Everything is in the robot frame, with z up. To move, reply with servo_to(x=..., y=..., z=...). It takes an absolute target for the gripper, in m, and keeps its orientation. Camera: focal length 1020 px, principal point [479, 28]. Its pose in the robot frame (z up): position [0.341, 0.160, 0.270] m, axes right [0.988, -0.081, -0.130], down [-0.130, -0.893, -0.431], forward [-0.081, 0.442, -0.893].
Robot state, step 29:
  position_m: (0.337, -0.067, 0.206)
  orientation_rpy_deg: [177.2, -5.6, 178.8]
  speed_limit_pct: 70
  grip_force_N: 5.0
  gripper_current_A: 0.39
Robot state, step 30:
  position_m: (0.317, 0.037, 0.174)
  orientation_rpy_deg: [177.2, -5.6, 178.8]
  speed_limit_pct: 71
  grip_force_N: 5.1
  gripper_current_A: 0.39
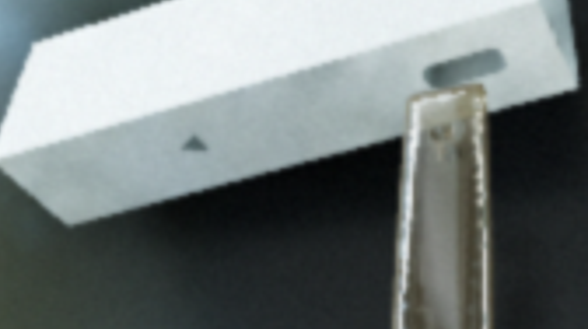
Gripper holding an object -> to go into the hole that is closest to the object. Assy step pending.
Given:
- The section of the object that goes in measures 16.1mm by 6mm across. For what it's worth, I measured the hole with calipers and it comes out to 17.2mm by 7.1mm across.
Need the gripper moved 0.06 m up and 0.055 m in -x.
servo_to(x=0.262, y=0.037, z=0.234)
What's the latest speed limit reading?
71%
